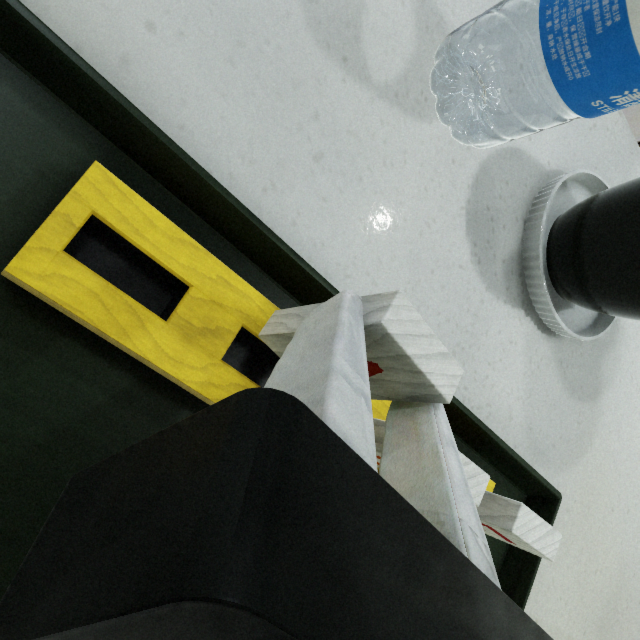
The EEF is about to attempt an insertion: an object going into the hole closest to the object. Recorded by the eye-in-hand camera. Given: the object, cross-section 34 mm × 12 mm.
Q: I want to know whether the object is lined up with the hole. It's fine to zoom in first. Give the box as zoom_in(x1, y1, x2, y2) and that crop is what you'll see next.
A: zoom_in(150, 170, 500, 520)
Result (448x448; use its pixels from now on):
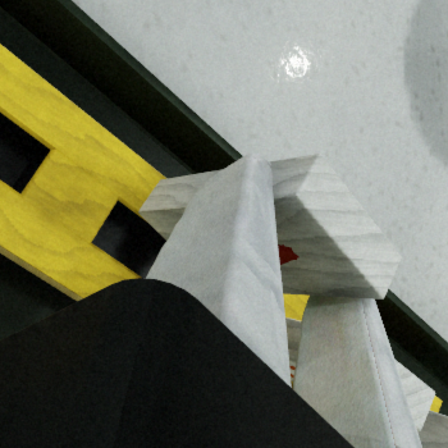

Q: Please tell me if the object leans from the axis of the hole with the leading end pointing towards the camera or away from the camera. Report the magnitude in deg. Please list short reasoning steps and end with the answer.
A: If it were straight, the object would be seen about 33° from end-on
It's seen about 37° from end-on
Its rear end leans 37 - 33 = 4° away from the camera, so its leading end points towards the camera
Answer: 4° towards

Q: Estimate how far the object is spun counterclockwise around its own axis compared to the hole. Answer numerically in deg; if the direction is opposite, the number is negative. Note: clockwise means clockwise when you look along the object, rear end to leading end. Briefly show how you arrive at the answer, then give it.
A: Across its leading end, its midline runs from (178, 253) to (200, 219)
Matched to the hole, that would run from (180, 255) to (198, 217)
So it's rolled about 7° clockwise
Answer: -7

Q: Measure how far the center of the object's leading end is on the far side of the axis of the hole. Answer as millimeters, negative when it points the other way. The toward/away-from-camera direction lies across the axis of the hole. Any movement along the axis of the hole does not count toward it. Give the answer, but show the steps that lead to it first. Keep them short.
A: Leading end at (189, 236), hole at (154, 256)
Gap along the axis ≈ 9.0 mm
Pushed straight in, it lands at (172, 234)
Its miss has a component of 14.1 px away from the camera
Scale that way ≈ 3.1 px/mm
Offset = 14.1 / 3.1 = 4.5 mm
Answer: 4.5

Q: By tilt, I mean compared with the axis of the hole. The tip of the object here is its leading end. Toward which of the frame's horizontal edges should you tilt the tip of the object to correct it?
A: Toward the top edge

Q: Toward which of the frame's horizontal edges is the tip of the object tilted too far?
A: Toward the bottom edge

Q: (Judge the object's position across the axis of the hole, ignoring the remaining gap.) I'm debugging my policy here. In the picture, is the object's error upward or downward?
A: Upward

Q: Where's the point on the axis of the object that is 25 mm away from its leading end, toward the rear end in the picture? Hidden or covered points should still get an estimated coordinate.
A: (251, 233)

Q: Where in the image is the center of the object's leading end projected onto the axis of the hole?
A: (171, 259)

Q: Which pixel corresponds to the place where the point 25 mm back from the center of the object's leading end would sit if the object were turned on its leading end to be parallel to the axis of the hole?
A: (245, 242)
